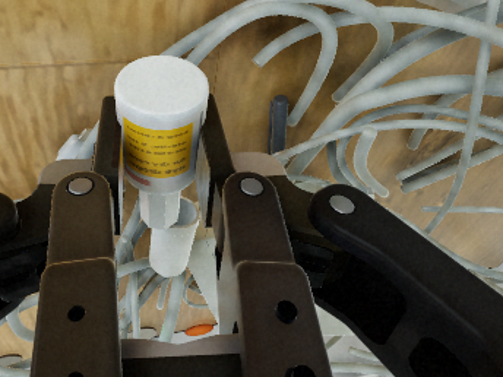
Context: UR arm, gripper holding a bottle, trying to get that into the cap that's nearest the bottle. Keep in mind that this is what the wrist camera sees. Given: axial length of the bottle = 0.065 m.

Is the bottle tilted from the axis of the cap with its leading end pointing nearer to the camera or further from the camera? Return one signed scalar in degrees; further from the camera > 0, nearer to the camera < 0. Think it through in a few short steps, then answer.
If it were straight, the bottle would be seen about 47° from end-on
It's seen about 31° from end-on
Its tail end leans 47 - 31 = 16° nearer to the camera, so its leading end points further from the camera
Final answer: +16
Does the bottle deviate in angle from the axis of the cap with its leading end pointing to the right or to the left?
Right
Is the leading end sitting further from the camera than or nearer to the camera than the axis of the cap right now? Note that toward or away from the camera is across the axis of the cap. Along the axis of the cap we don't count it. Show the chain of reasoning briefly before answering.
Leading end at x=159, y=212, cap at x=176, y=210
Gap along the axis ≈ 7.9 mm
Pushed straight in, it lands at x=157, y=227
Its miss has a component of 19.4 px nearer to the camera
Scale that way ≈ 1.81 px/mm
Offset = 19.4 / 1.81 = 10.7 mm
Final answer: Nearer
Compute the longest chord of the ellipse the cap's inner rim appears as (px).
40 px
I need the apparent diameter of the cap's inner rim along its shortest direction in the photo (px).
28 px
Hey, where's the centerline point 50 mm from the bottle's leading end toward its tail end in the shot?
x=161, y=120
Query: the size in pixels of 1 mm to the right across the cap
2.4
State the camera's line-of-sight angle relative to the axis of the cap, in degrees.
47°
